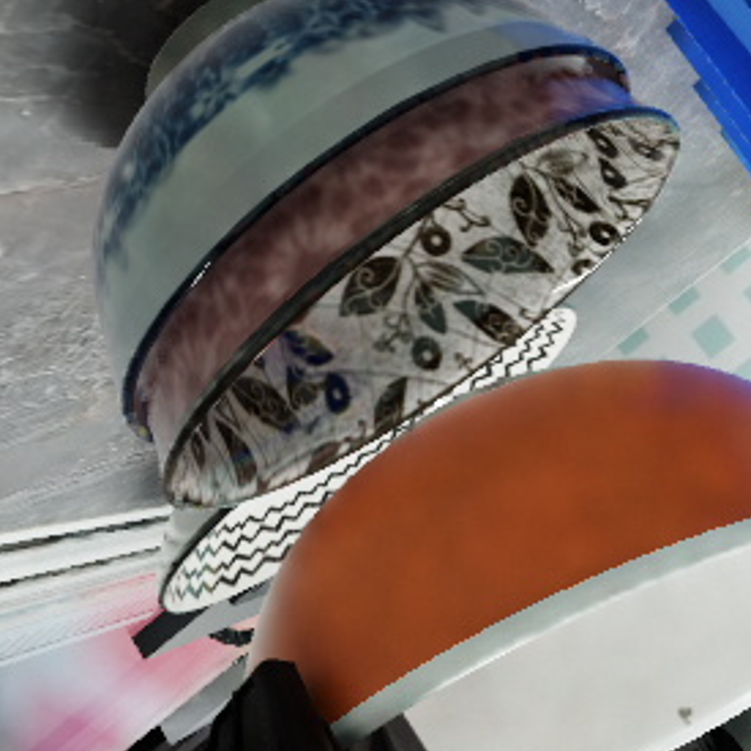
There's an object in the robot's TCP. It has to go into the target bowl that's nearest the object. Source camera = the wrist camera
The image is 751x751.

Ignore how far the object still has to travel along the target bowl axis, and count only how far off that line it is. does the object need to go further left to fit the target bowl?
no

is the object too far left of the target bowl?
yes

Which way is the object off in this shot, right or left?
It's off to the left.

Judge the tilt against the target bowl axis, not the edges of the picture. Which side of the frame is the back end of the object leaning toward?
Left

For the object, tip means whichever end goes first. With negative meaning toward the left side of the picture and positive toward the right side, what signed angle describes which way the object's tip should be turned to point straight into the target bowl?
-11°

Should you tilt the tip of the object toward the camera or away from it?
toward

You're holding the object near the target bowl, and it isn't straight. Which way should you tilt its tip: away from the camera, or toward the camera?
toward

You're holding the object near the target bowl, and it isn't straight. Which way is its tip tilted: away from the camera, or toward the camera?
away
